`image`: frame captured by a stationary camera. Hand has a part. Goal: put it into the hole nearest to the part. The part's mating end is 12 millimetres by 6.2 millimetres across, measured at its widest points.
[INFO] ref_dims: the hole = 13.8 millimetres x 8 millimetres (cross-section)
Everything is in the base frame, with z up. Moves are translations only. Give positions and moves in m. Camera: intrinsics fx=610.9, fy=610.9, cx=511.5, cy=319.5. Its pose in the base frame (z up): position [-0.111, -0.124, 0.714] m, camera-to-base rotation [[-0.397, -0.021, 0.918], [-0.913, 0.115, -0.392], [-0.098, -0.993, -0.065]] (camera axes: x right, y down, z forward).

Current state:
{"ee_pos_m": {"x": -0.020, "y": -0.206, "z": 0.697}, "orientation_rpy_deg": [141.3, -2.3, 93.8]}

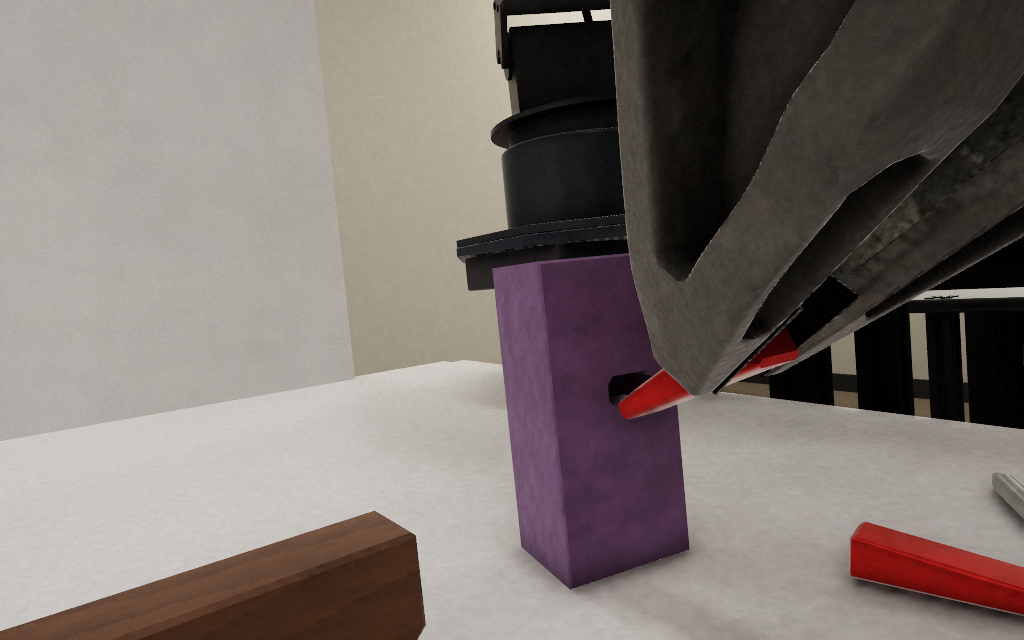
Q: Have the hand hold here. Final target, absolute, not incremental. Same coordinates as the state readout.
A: {"x": -0.020, "y": -0.206, "z": 0.697}
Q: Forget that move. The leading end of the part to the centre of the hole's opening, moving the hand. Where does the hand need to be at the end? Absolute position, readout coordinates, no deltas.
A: {"x": -0.008, "y": -0.213, "z": 0.699}
